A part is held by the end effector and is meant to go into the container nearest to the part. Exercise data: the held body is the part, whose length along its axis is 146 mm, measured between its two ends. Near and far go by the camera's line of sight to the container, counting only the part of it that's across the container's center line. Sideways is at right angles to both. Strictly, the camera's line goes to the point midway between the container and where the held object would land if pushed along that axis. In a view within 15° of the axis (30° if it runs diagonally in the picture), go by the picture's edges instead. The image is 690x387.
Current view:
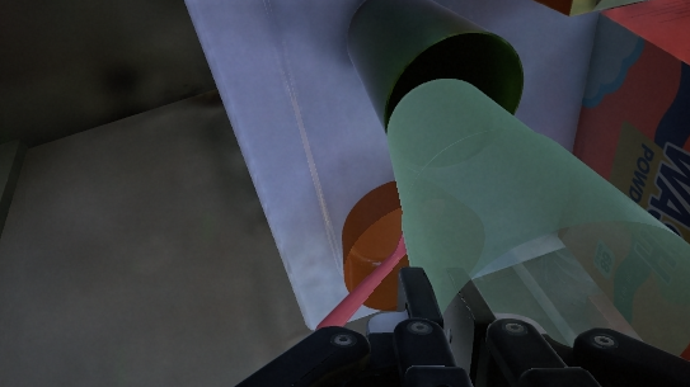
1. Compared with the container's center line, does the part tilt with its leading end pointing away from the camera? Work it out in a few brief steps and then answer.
If it were straight, the part would be seen about 40° from end-on
It's seen about 28° from end-on
Its tail end leans 40 - 28 = 12° toward the camera, so its leading end points away from the camera
=> yes

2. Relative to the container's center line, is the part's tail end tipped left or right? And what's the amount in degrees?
left, 3 degrees
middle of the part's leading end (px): (438, 128)
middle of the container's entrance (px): (454, 104)
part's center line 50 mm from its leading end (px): (467, 175)
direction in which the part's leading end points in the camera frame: [-0.08, -0.55, 0.83]
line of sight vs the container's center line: 39 degrees
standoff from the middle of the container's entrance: 12.0 mm
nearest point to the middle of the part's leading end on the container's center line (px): (464, 115)
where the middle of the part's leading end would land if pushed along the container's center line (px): (429, 117)
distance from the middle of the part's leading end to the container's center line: 14.7 mm
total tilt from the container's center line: 12 degrees
